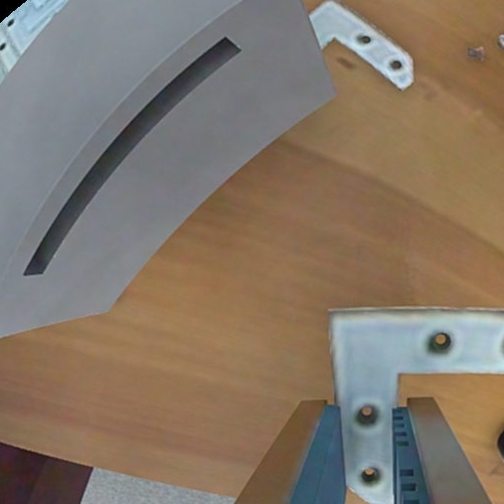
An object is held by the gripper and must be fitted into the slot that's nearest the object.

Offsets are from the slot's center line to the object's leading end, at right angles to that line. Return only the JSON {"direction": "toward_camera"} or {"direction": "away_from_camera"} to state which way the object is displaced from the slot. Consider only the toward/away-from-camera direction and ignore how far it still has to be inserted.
{"direction": "away_from_camera"}
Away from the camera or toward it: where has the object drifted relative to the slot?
Away from it
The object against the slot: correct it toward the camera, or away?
toward the camera
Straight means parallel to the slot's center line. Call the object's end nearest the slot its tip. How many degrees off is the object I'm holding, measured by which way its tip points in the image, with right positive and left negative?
-11°
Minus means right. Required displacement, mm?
13 mm
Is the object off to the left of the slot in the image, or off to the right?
It's off to the right.
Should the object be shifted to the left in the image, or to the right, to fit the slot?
It should be shifted to the left.
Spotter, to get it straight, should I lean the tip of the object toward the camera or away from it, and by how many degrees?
Away from the camera, 2°
